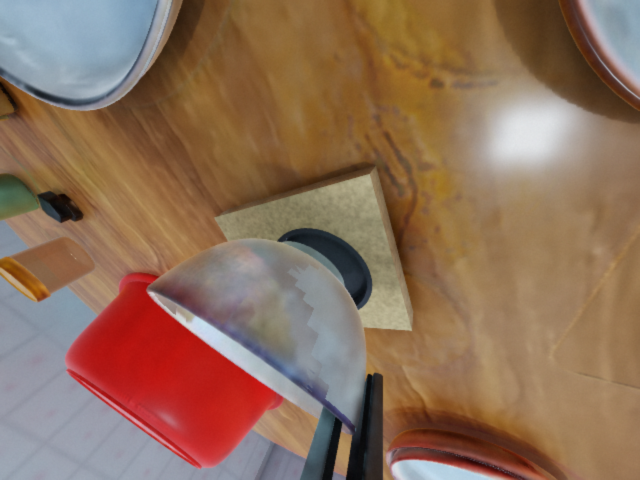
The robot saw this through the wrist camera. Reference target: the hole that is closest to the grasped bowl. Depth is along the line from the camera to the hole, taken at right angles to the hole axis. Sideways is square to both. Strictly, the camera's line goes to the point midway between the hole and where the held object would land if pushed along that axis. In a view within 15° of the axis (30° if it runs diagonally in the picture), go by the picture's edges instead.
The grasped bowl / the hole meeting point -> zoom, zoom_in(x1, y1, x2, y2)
zoom_in(170, 80, 470, 380)
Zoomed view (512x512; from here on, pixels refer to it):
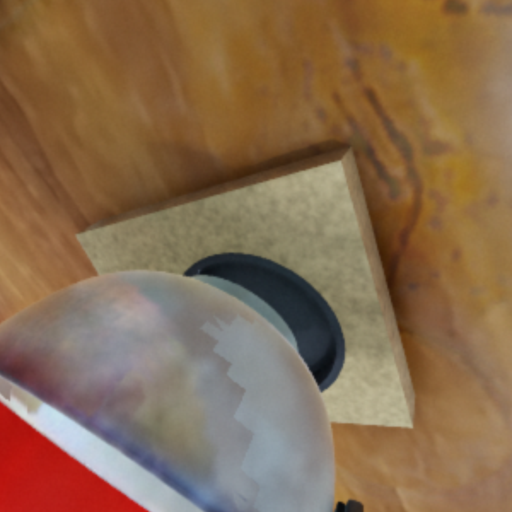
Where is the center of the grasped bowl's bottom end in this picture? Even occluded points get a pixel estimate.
[235, 327]
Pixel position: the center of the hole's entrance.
[253, 334]
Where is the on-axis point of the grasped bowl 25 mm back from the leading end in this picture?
[200, 378]
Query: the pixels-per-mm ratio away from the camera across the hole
1.4
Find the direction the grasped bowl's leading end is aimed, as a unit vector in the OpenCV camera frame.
[0.47, -0.65, 0.60]
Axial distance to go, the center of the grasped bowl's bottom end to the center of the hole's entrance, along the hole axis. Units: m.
0.0269 m
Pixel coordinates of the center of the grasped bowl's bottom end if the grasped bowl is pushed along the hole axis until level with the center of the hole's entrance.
[259, 290]
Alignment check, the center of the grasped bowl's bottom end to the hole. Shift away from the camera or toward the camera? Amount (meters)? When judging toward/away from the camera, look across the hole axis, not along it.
0.0266 m away
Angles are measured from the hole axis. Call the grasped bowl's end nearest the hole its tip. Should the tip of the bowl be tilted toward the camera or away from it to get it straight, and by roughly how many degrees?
Away from the camera, 14°
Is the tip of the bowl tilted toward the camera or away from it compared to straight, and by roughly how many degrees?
Toward the camera, 14°
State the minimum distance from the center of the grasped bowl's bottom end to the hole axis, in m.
0.0279
